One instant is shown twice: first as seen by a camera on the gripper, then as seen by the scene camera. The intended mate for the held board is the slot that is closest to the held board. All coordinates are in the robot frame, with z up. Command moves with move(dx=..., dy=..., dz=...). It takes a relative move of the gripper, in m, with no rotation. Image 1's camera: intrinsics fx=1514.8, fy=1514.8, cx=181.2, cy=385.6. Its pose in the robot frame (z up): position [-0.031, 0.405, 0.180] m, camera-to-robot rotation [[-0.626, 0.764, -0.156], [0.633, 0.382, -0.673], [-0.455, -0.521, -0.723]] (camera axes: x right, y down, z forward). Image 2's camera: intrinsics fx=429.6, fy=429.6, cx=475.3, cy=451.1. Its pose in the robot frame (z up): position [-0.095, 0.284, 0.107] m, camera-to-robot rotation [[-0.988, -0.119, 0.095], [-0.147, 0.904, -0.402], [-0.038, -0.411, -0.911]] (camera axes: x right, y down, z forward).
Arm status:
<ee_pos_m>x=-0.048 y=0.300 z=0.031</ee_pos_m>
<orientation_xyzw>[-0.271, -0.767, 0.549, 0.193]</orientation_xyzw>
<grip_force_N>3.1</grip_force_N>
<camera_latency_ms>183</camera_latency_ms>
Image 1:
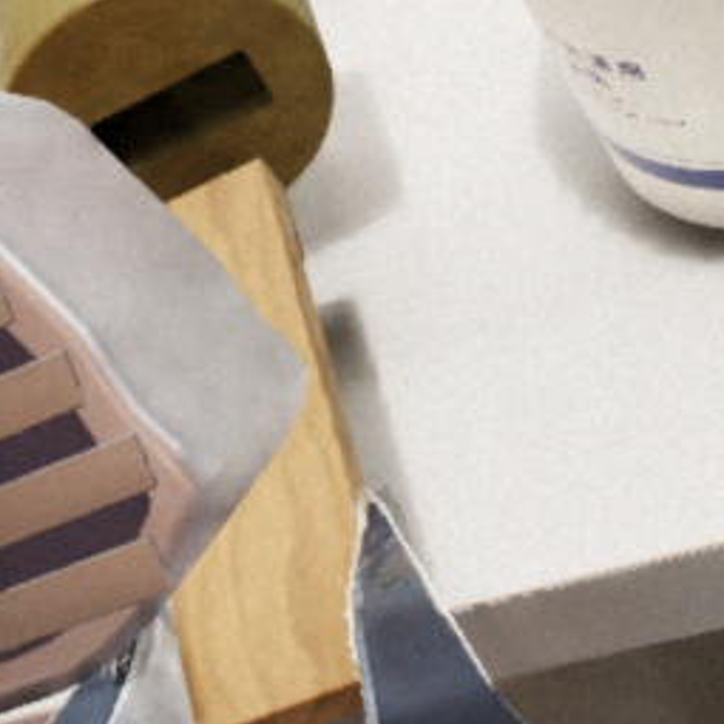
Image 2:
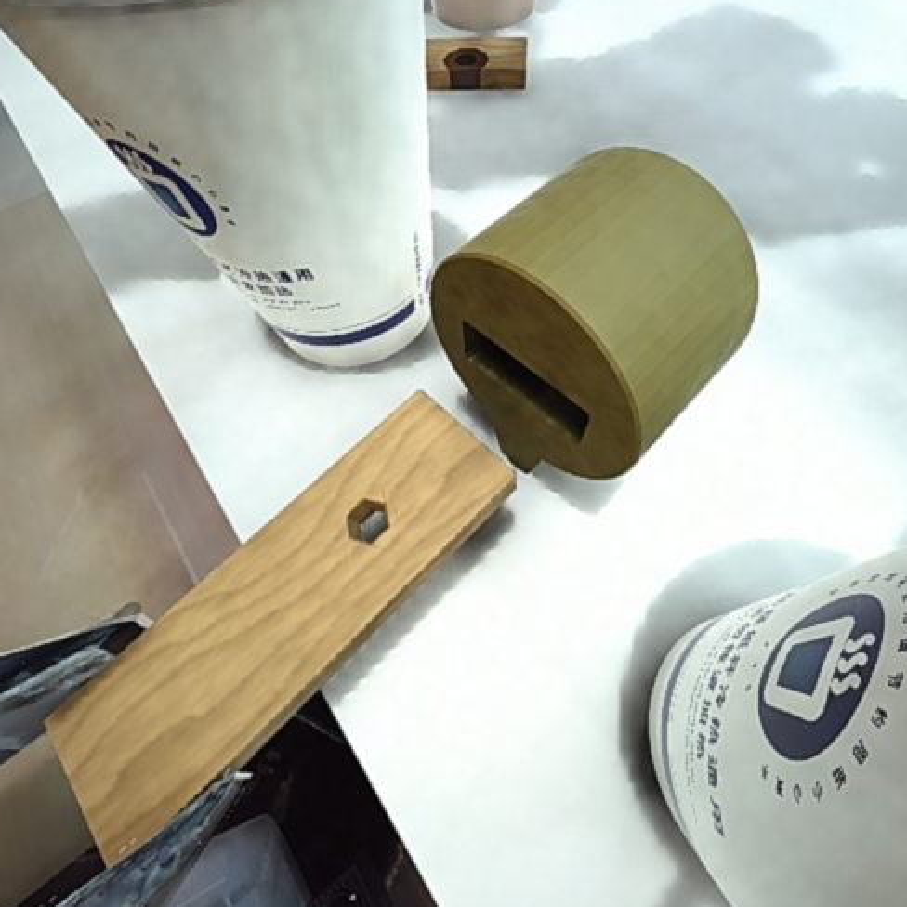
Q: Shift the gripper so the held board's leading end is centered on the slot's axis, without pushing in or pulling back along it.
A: move(dx=-0.001, dy=0.001, dz=0.006)
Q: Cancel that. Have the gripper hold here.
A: move(dx=0.000, dy=0.000, dz=0.000)
